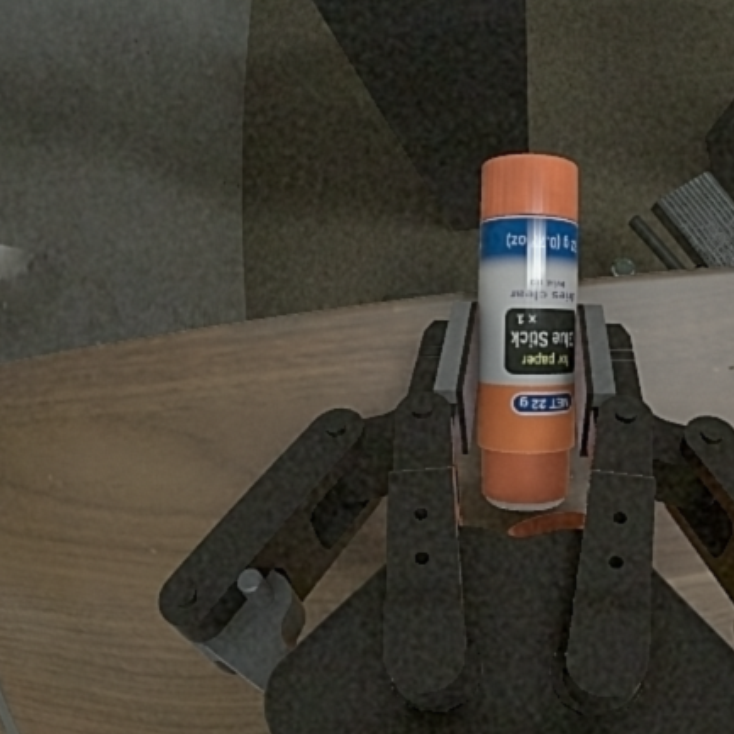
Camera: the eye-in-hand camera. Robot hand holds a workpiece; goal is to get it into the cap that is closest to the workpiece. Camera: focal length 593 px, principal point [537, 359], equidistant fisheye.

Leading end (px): [525, 499]
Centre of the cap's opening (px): [549, 524]
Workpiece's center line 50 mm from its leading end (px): [527, 326]
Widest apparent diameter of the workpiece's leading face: 79 px
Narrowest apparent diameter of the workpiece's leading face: 22 px
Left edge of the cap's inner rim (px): [511, 531]
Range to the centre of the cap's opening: 19.2 cm
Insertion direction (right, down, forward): [0.19, 0.98, 0.00]
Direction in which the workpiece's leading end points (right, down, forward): [-0.01, 1.00, 0.05]
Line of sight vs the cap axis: 74.1°
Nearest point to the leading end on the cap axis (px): [541, 484]
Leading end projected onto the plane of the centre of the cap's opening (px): [534, 543]

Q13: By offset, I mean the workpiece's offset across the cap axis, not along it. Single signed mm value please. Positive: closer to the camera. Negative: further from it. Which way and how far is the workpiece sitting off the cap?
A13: 16.7

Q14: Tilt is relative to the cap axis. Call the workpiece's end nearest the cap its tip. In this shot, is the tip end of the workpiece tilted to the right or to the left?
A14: It's tilted to the left.

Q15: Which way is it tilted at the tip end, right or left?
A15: left

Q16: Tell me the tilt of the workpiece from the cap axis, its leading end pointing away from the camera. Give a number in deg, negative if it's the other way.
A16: +3.6

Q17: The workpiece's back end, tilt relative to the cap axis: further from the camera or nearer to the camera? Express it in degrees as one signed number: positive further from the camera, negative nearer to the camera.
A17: -3.6
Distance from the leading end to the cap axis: 17.7 mm
